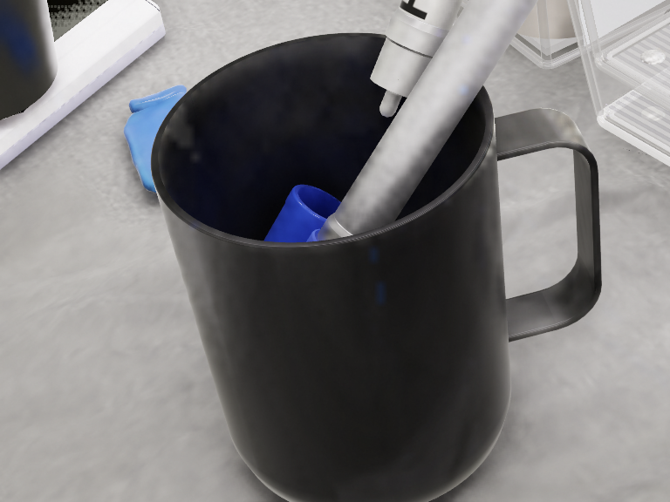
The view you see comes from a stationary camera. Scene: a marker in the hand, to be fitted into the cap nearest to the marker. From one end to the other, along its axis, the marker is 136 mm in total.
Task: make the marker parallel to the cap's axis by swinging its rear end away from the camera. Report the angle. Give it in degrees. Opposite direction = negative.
-7
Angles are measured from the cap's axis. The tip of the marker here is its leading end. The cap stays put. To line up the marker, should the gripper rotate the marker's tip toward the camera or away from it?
Rotate the tip 7° away from the camera.
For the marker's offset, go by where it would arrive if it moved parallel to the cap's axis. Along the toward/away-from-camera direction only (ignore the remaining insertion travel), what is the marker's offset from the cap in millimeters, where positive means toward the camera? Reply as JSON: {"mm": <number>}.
{"mm": 7}
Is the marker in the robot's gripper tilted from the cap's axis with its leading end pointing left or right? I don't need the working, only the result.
right
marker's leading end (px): [384, 116]
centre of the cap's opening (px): [323, 204]
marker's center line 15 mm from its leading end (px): [407, 60]
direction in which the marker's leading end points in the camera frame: [-0.37, 0.89, 0.28]
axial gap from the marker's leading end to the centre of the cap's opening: 31 mm
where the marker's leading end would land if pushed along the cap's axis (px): [323, 217]
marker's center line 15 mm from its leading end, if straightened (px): [415, 65]
